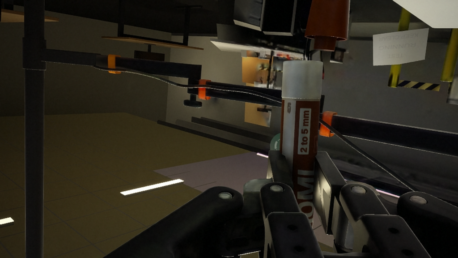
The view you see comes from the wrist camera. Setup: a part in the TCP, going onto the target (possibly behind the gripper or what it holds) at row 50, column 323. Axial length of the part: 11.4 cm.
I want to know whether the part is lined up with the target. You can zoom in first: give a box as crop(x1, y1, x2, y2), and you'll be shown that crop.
crop(240, 30, 360, 150)
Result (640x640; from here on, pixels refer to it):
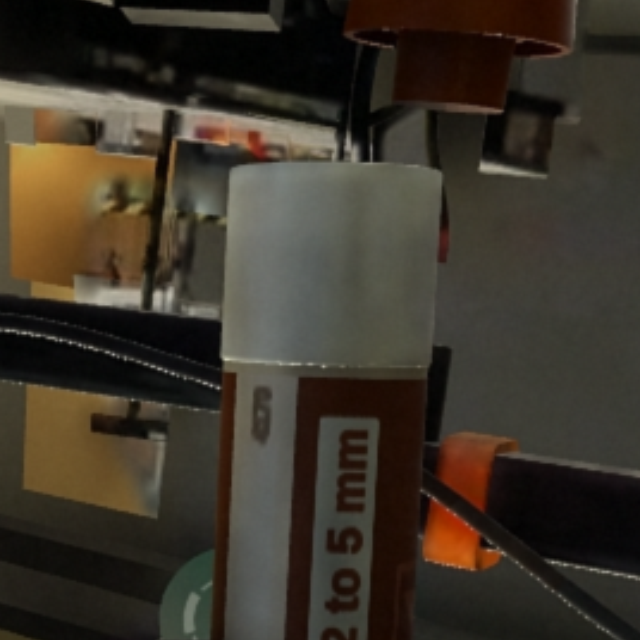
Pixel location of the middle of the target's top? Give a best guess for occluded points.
(447, 107)
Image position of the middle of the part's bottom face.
(335, 169)
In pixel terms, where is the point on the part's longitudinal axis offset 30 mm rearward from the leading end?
(316, 518)
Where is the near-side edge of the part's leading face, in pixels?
(333, 161)
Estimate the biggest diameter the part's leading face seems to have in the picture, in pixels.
213 px
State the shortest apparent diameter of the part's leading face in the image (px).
15 px
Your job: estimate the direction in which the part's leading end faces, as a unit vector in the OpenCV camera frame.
[0.03, -0.99, -0.12]
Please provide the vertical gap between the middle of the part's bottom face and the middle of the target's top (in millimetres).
5.9 mm
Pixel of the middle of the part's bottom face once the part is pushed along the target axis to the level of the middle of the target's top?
(344, 98)
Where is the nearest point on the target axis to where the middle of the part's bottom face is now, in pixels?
(436, 178)
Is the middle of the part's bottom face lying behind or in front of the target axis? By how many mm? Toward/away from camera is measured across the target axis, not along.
Unclear from this view: somewhere between 9.0 mm in front and 3.0 mm behind. A closer look or another angle would help.
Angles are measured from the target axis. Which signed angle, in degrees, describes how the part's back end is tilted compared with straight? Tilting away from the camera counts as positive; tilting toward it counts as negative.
-2°
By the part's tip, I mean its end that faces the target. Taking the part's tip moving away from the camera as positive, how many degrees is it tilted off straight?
2°
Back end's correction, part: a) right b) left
b
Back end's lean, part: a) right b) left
a
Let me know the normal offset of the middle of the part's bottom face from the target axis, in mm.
8.5 mm
